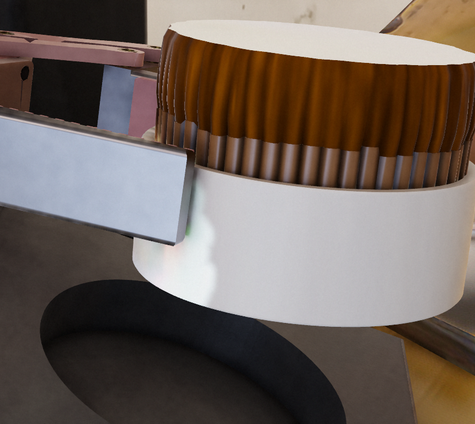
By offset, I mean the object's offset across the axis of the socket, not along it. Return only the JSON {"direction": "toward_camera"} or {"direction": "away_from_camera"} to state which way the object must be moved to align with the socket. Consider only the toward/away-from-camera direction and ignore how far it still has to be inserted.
{"direction": "away_from_camera"}
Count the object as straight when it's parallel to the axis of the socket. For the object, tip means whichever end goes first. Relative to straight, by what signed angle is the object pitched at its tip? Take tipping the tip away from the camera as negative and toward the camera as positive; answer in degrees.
+5°
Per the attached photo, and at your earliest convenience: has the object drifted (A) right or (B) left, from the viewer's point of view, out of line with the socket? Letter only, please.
A
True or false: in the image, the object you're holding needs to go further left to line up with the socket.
True
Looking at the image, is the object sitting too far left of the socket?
No
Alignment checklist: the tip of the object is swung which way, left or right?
right
